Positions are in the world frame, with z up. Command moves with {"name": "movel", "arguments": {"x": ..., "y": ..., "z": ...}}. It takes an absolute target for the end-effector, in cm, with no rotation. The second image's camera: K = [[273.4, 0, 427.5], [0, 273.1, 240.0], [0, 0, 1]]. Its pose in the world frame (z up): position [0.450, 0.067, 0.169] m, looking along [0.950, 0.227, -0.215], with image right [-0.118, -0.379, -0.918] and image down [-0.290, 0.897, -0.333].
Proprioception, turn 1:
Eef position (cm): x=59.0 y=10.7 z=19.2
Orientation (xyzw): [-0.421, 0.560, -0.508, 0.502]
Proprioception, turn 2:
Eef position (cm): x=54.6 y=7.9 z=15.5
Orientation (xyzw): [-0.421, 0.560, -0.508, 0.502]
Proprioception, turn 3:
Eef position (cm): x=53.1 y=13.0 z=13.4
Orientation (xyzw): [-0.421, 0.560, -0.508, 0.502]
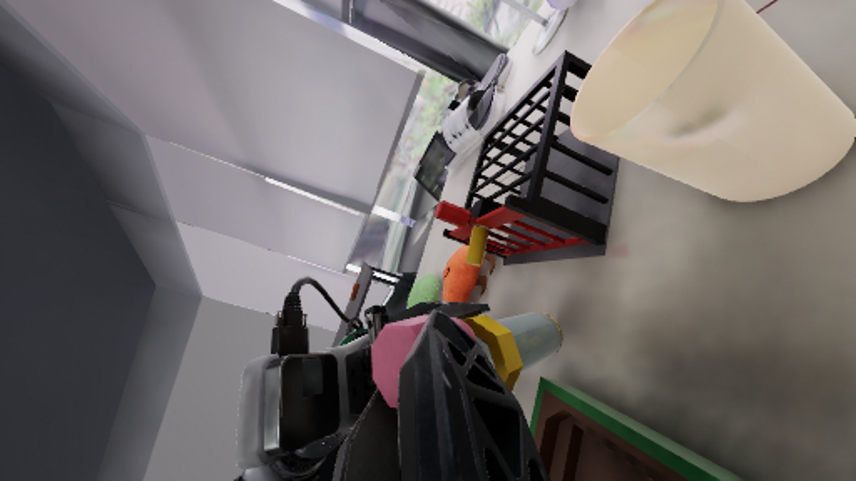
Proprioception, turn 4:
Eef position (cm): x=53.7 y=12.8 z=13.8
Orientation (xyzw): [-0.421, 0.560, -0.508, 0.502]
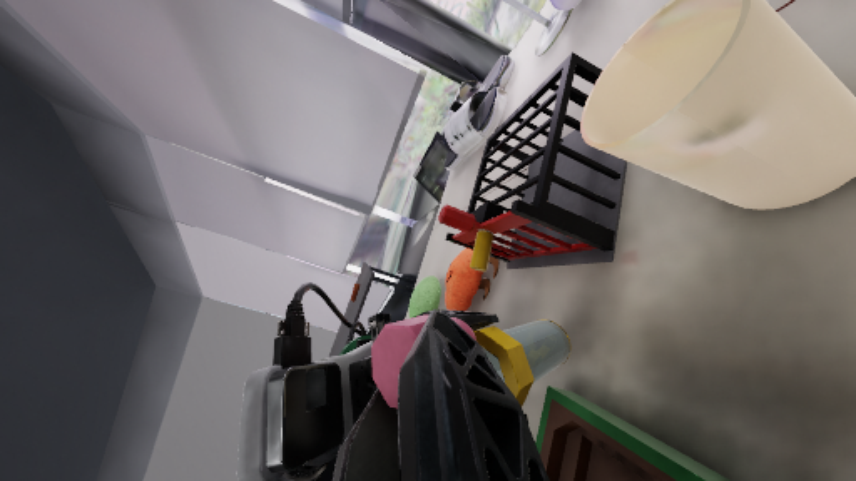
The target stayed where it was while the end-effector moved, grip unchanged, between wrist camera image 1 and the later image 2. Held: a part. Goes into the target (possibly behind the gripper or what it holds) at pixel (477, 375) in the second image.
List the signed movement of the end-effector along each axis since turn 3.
x=0.6 y=-0.2 z=0.4
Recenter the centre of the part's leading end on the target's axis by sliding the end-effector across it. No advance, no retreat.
{"name": "movel", "arguments": {"x": 52.7, "y": 13.7, "z": 13.1}}
